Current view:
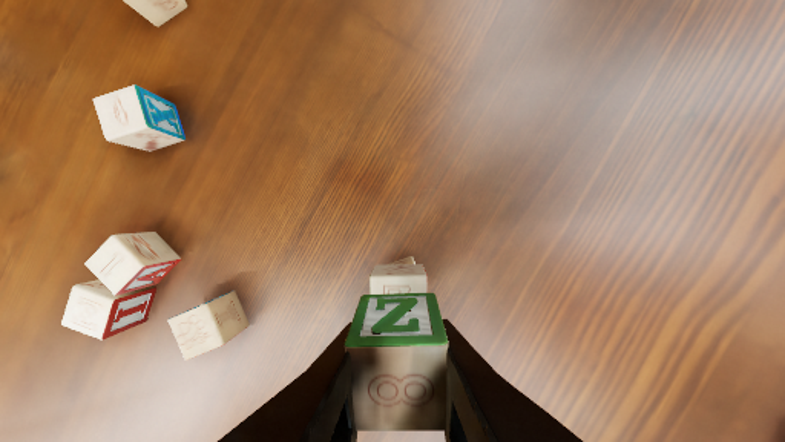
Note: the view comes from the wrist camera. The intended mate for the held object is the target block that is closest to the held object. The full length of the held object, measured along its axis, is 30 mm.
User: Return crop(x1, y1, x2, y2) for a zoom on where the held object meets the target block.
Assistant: crop(320, 200, 520, 400)
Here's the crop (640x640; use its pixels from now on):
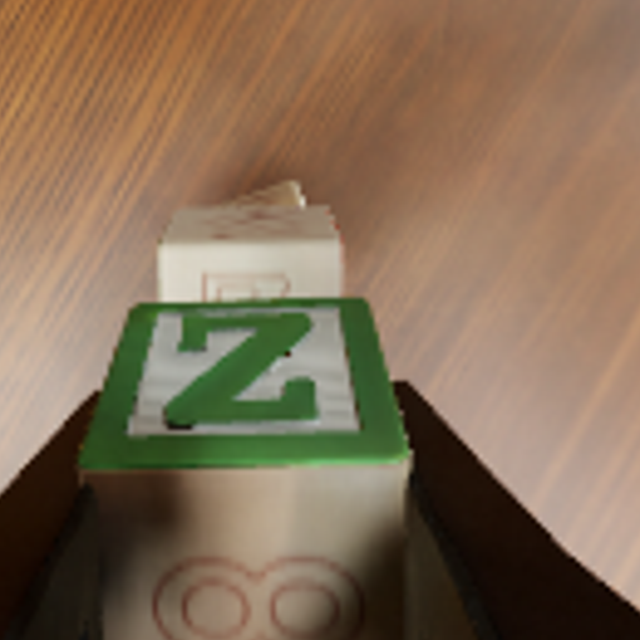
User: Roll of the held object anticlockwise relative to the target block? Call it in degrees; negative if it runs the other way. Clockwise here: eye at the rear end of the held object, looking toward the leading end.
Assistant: 2
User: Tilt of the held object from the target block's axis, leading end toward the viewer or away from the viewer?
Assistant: toward
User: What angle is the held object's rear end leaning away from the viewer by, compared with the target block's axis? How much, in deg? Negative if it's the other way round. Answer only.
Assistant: 10
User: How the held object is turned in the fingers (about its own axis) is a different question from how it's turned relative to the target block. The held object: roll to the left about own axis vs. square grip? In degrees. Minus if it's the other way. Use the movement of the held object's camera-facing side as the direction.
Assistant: 2
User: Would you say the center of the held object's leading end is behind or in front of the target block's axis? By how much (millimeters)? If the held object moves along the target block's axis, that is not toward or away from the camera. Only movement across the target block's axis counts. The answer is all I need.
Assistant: in front, 0.1 mm
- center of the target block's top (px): (251, 331)
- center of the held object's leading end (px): (254, 402)
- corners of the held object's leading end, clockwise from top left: (130, 301), (368, 293), (373, 500), (149, 504)
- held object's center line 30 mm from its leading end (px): (249, 603)
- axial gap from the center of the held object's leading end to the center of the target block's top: 25.6 mm
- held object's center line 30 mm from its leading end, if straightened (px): (254, 553)
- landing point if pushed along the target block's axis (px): (254, 330)
